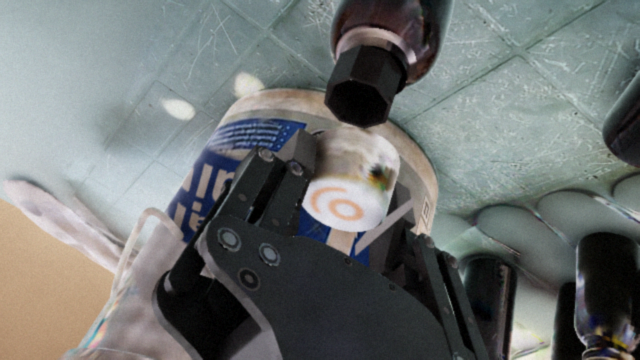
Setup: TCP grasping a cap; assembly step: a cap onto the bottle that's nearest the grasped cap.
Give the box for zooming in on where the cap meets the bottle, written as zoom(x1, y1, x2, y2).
zoom(270, 50, 460, 240)
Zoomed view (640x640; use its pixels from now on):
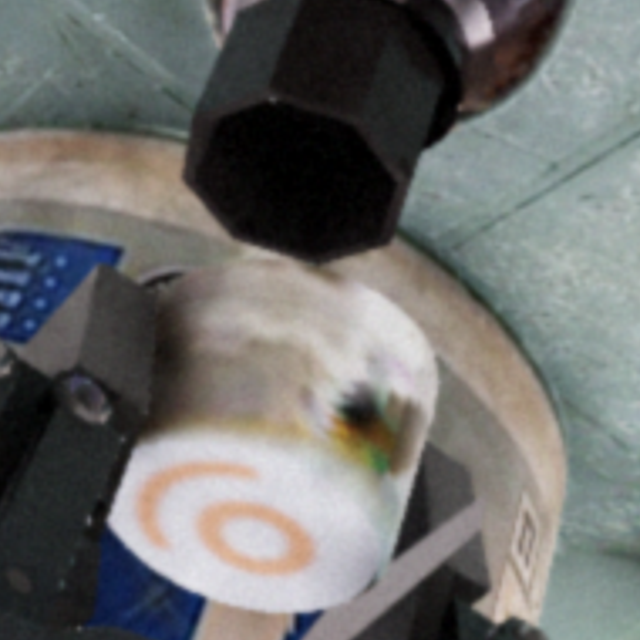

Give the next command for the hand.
Move the cap 6.0 mm left and 1.3 mm towards the camera. Then guide it straight on.

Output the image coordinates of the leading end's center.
(288, 364)

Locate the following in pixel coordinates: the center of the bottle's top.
(293, 181)

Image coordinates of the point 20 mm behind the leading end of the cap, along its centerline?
(241, 520)

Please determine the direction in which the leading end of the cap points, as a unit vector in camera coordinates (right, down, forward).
[0.26, -0.78, 0.57]

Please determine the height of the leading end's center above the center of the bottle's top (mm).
23.1 mm

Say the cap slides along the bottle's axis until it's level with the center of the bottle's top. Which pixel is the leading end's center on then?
(342, 206)

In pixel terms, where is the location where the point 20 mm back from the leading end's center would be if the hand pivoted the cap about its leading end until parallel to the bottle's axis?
(235, 519)
